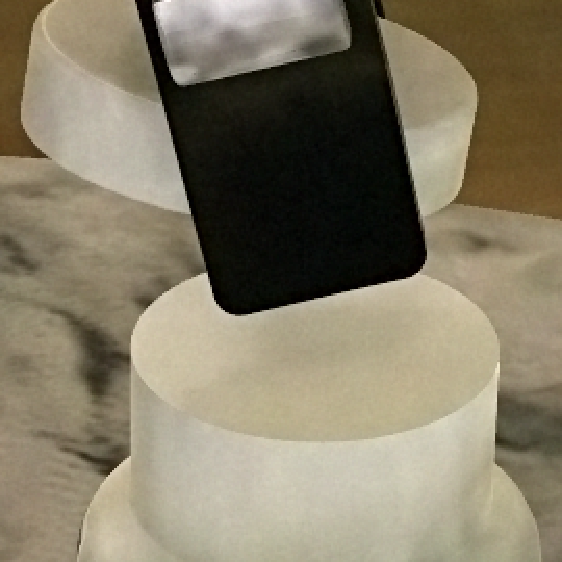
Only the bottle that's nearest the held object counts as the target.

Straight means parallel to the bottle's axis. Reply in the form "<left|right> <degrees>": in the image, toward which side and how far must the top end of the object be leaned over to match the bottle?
left 8
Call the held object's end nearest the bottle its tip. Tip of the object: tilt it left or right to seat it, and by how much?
Right by 8°
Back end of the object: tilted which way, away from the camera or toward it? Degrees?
Away from the camera, 7°
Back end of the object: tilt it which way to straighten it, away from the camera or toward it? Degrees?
Toward the camera, 7°
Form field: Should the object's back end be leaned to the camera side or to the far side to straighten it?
The back end should be leaned 7° to the camera side.
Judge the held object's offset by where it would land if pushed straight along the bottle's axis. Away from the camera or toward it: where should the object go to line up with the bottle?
Away from it
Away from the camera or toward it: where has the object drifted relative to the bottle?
Toward it
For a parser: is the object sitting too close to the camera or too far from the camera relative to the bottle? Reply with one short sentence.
It is too close to the camera.
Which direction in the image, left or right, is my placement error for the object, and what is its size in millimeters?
Left, 8.2 mm
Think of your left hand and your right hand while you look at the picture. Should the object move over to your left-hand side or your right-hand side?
It should move over to the right-hand side.
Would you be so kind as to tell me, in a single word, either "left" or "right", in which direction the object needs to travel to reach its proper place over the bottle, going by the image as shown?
right
